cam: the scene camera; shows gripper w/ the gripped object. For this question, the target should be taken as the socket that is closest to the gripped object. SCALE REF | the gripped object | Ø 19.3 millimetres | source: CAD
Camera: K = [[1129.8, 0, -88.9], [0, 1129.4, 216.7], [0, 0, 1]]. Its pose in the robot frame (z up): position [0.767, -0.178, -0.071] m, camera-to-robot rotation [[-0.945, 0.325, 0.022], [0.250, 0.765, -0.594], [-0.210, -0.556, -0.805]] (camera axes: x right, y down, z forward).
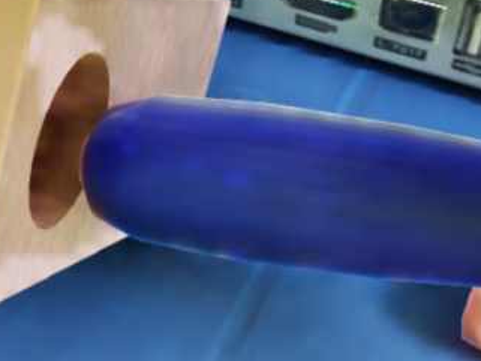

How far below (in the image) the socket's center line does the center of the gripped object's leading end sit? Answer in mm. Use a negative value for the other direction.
+1
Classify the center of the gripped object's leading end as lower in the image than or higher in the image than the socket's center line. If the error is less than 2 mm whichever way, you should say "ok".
ok
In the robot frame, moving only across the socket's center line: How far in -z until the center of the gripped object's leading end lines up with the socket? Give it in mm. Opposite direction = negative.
-3
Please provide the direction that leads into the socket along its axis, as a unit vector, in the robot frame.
[0.71, -0.70, 0.00]
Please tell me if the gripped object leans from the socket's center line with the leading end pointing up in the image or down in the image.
Down
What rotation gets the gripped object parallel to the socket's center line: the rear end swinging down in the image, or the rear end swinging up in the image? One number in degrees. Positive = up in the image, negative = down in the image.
-8.3
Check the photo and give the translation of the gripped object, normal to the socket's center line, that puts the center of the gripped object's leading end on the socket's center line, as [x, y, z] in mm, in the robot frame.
[0.1, 0.1, 2.8]
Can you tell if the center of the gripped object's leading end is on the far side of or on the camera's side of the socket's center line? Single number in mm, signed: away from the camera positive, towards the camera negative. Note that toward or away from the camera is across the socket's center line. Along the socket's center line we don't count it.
+2
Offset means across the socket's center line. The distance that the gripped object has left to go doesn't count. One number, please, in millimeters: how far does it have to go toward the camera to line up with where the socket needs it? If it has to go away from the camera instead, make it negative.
+2 mm
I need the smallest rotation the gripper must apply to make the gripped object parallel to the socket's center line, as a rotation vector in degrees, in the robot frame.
[-6, -6, -5]
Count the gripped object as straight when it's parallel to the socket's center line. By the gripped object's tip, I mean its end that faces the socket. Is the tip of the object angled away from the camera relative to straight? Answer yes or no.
yes
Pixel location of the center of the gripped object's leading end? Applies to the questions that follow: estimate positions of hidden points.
(90, 159)
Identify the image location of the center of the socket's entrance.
(70, 142)
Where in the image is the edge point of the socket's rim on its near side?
(39, 132)
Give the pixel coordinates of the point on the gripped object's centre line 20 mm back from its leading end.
(242, 181)
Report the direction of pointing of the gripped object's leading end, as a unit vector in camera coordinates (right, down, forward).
[-0.85, -0.16, 0.51]
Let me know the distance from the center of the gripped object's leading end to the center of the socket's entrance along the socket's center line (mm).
2
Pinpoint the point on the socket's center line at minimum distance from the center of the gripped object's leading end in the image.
(88, 147)
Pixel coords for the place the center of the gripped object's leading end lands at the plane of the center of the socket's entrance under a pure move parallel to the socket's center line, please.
(73, 154)
